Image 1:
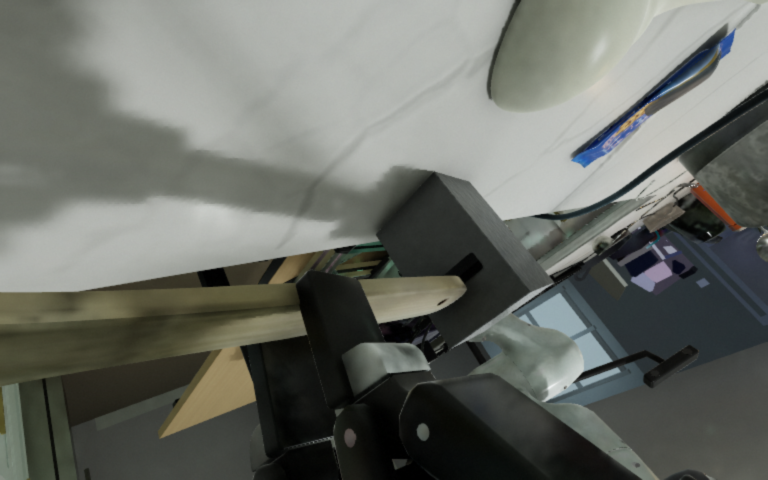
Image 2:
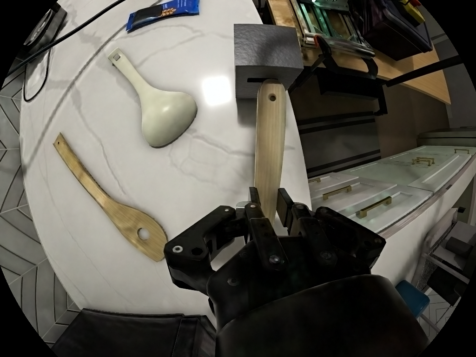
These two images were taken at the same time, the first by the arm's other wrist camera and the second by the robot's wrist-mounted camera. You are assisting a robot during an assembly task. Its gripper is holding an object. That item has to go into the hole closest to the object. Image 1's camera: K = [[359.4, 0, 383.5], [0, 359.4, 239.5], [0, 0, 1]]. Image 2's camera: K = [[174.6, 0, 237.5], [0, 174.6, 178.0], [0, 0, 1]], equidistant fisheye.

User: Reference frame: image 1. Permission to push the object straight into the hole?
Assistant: No. Tilt the object's back end 4° down in the image and 5° away from the camera, pivoting on its leading end. Move the object 10.0 mm up in the image and 5.1 mm towards the camera. Then slide it straight in.
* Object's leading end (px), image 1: (453, 294)
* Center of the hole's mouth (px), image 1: (458, 275)
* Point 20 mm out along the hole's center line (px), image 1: (442, 278)
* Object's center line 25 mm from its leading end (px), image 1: (434, 295)
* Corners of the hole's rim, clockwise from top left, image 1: (435, 282), (471, 251), (484, 267), (446, 298)
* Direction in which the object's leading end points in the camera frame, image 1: [0.56, 0.09, 0.82]
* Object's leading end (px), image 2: (272, 79)
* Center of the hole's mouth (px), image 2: (262, 80)
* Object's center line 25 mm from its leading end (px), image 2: (271, 103)
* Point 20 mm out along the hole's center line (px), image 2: (263, 98)
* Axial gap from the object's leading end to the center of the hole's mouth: 2.5 mm
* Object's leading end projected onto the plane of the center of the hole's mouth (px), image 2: (272, 77)
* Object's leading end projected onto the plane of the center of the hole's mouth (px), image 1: (455, 293)
